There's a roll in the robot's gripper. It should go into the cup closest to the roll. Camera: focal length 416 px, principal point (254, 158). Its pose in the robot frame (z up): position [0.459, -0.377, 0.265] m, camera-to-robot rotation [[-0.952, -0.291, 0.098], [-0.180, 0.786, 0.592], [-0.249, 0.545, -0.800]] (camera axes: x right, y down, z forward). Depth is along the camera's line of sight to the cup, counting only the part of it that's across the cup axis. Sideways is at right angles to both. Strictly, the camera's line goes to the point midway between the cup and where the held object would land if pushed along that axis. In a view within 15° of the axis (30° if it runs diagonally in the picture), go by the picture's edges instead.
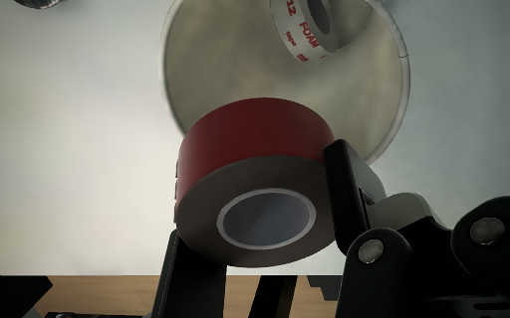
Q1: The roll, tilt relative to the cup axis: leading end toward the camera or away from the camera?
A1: toward

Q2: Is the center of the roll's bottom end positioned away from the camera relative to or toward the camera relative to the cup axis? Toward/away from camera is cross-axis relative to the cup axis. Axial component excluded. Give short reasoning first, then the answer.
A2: Leading end at (256, 160), cup at (274, 91)
Gap along the axis ≈ 17.7 mm
Pushed straight in, it lands at (268, 134)
Its miss has a component of 41.4 px away from the camera
Scale that way ≈ 2.42 px/mm
Offset = 41.4 / 2.42 = 17.1 mm
Final answer: away

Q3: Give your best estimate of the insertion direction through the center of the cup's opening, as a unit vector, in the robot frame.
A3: [0.00, 0.00, -1.00]

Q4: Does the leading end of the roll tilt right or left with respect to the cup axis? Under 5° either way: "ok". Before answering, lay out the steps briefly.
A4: Leading end at (256, 160)
20 mm back along its center line: (263, 206)
If it were straight, that would be at (240, 197)
The difference has a component of 25.6 px right
At about 3.33 px/mm, that's 25.6 / 3.33 = 7.7 mm
Its tail end leans asin(7.7 / 20) = 23° that way, so its leading end points left
Final answer: left

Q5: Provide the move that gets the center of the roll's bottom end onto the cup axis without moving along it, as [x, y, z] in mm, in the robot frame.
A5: [1.7, -17.7, 0.0]

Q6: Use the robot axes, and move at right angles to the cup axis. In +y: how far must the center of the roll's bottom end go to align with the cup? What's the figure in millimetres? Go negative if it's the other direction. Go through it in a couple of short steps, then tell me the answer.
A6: Move right ≈ -4.9 mm, along [-0.98, 0.18, 0.00]
Move away from the camera ≈ -17.1 mm, along [0.18, 0.98, 0.00]
y: -4.9 × 0.18 + -17.1 × 0.98 = -17.6 mm
Final answer: -17.6
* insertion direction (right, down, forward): [0.25, -0.55, 0.80]
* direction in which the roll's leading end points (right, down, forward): [-0.10, -0.70, 0.71]
